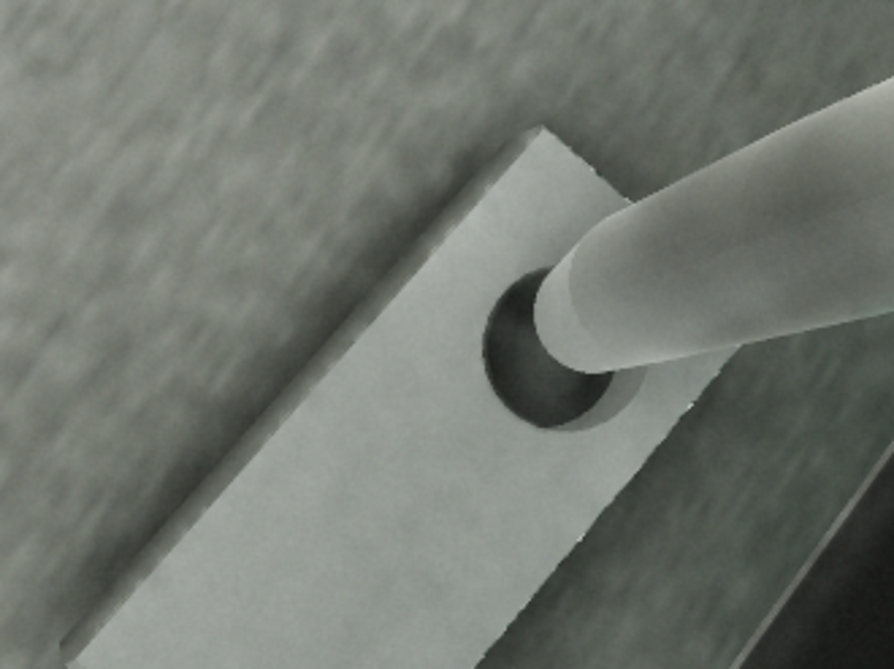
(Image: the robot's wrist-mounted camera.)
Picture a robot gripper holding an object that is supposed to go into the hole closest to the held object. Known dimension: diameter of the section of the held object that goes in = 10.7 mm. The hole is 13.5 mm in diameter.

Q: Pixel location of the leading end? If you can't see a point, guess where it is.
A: (587, 316)

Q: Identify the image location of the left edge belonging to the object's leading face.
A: (530, 315)

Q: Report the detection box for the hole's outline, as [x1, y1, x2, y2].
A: [482, 264, 649, 431]

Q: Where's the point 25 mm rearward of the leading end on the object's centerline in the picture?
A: (664, 275)

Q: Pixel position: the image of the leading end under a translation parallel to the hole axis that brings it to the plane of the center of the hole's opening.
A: (582, 316)

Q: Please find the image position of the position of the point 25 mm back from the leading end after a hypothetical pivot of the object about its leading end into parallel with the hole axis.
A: (648, 312)

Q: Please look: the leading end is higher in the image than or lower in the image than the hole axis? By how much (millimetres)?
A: 2.5 mm higher

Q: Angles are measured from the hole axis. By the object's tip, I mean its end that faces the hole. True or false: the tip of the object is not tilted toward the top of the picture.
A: True

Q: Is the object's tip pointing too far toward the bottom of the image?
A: Yes

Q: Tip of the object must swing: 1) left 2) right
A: 2
